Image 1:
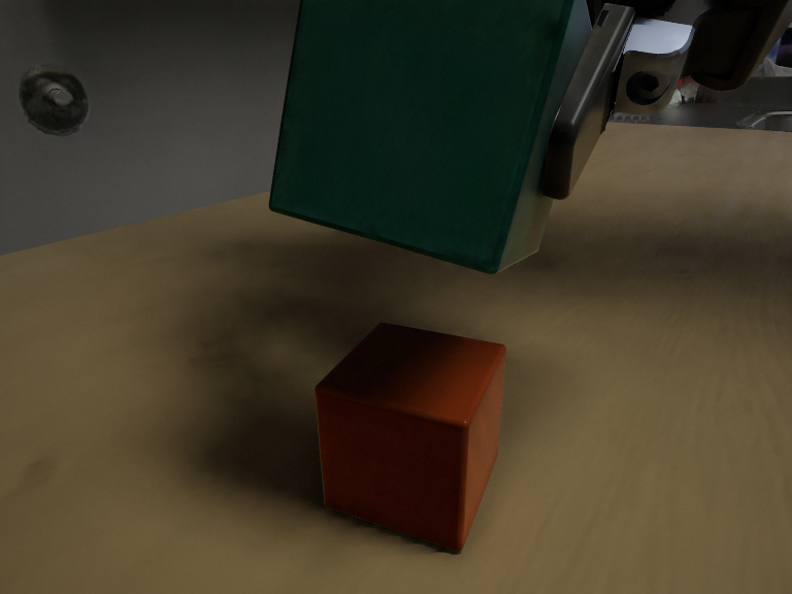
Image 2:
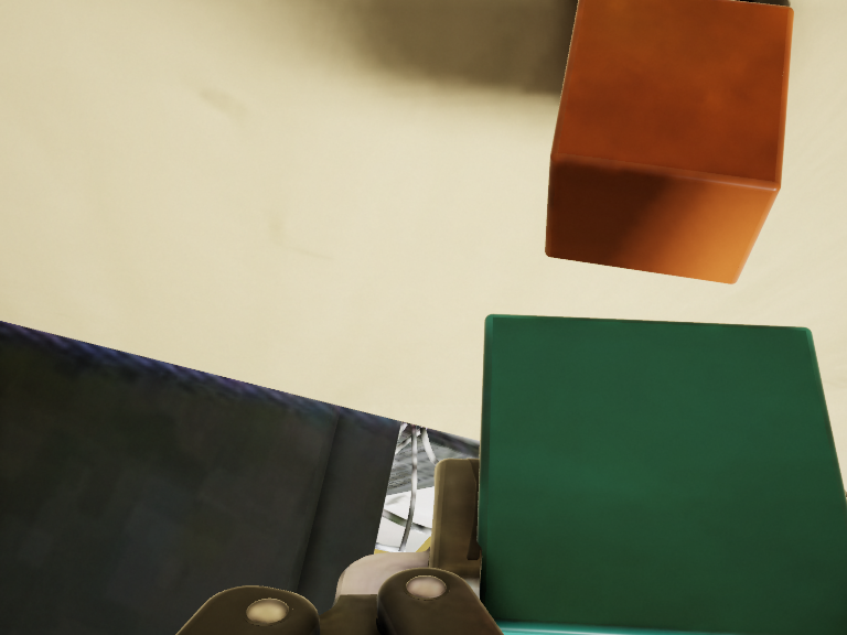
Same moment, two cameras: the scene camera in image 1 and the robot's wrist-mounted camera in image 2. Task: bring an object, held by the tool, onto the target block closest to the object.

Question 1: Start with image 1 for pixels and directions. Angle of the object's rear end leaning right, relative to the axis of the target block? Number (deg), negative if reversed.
13
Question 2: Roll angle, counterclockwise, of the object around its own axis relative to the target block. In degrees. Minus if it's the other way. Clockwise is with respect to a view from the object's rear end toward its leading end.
-1
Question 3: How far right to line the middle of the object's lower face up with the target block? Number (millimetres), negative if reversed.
0
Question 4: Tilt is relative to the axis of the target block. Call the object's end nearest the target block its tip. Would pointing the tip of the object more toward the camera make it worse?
Yes
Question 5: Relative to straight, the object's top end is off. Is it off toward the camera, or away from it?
away
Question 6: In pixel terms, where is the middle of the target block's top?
[416, 363]
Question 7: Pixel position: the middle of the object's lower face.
[416, 234]
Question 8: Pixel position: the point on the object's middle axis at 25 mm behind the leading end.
[440, 125]
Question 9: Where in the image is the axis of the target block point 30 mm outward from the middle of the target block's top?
[415, 253]
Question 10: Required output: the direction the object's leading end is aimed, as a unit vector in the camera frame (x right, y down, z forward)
[-0.21, 0.94, 0.25]
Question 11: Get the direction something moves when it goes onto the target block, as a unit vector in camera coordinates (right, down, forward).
[0.02, 0.91, 0.40]
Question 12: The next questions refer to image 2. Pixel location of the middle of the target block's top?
[650, 227]
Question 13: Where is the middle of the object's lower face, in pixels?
[626, 399]
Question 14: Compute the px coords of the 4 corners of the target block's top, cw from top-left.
[548, 157], [785, 189], [736, 288], [541, 258]
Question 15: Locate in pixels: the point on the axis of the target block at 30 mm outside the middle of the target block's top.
[629, 376]
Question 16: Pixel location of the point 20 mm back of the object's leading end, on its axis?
[632, 504]
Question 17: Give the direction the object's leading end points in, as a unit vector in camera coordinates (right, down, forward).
[0.07, -0.81, 0.59]
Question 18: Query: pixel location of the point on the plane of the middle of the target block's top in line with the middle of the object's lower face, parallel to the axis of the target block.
[650, 226]
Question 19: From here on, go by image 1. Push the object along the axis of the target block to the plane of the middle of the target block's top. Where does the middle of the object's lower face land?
[416, 362]
